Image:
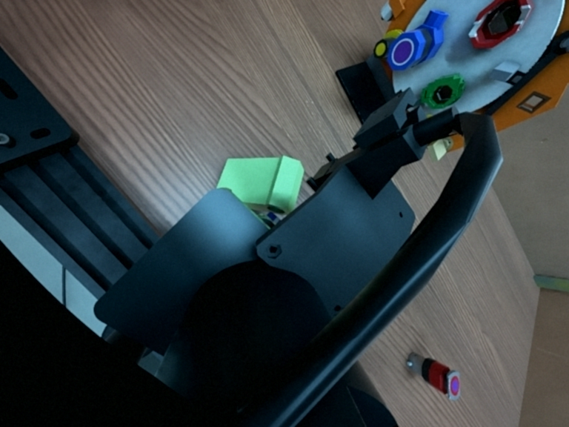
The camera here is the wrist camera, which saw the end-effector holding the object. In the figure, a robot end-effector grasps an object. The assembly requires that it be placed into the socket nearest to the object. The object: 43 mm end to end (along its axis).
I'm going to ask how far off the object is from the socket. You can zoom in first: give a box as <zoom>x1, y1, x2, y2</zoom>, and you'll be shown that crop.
<zoom>220, 150, 320, 250</zoom>
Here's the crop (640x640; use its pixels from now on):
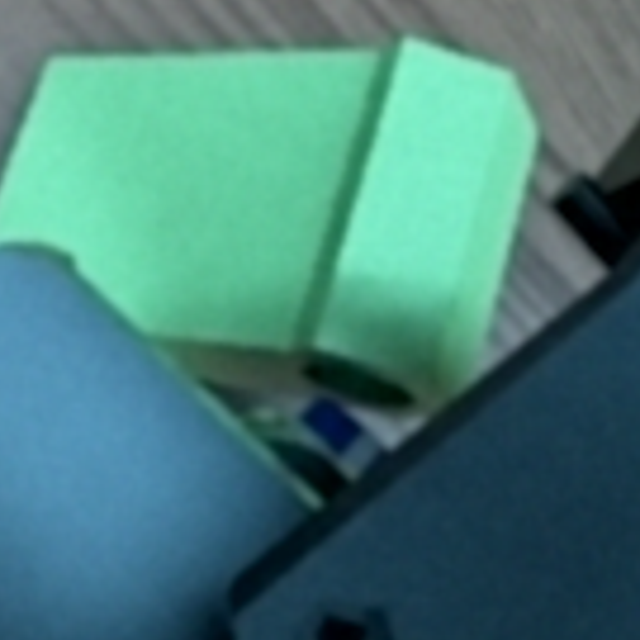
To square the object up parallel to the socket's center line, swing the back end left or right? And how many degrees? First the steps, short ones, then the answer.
Leading end at (361, 431)
10 mm back along its center line: (317, 479)
If it were straight, that would be at (343, 493)
The difference has a component of 28.4 px left
At about 6.53 px/mm, that's 28.4 / 6.53 = 4.3 mm
Its back end leans asin(4.3 / 10) = 25° that way, so its leading end points right
Answer: right, 25°
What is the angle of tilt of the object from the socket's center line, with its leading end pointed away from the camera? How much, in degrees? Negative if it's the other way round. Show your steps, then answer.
If it were straight, the object would be seen about 78° from end-on
It's seen about 83° from end-on
Its back end leans 83 - 78 = 5° away from the camera, so its leading end points towards the camera
Answer: -5
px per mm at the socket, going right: 6.6
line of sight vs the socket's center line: 76°
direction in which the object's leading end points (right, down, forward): [0.65, -0.74, 0.17]
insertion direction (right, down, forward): [0.26, -0.94, 0.24]
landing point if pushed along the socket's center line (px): (370, 399)
